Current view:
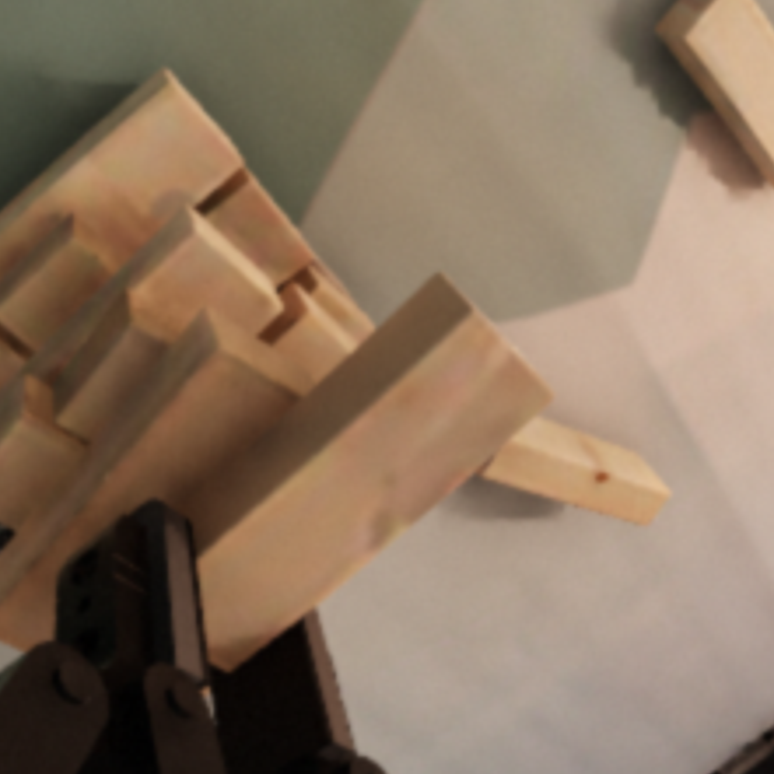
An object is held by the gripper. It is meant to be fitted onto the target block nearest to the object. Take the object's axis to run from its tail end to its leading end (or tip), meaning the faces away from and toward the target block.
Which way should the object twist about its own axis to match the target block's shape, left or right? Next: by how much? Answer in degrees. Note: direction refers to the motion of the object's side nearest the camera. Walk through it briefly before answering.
Across its leading end, its midline runs from (168, 591) to (481, 312)
Matched to the target block, that would run from (172, 593) to (478, 308)
So it's rolled about 2° right
Answer: left, 2°
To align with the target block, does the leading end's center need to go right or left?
left
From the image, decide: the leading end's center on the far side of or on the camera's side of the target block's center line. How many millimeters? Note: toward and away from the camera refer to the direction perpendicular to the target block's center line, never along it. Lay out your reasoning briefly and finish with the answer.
Leading end at (318, 462), target block at (262, 592)
Gap along the axis ≈ 1.0 mm
Pushed straight on, it lands at (316, 459)
Its miss has a component of 107.6 px towards the camera
Scale that way ≈ 4.08 px/mm
Offset = 107.6 / 4.08 = 26.4 mm
Answer: camera's side, 26.4 mm
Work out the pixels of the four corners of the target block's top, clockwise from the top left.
(83, 675), (363, 425), (451, 492), (179, 720)
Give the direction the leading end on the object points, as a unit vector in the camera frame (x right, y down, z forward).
[-0.19, -0.37, 0.91]
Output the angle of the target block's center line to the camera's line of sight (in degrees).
45°
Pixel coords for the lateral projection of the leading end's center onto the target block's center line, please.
(263, 595)
